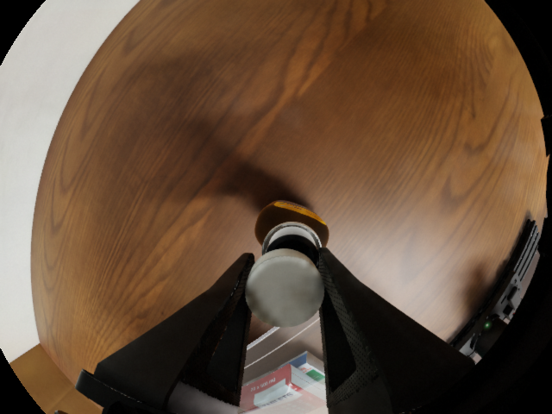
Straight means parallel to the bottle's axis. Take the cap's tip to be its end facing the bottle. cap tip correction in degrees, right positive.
4
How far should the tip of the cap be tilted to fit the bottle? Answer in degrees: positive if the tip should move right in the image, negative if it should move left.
+4°
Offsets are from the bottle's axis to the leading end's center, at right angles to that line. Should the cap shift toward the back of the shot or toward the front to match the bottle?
Toward the front
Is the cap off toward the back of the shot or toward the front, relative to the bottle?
Toward the back
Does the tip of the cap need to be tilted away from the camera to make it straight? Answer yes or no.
no
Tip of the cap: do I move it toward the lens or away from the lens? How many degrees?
Toward the lens, 8°
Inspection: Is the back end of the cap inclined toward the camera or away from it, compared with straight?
The back end is inclined 8° toward the camera.
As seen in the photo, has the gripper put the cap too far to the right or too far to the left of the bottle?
It has put it too far to the left.
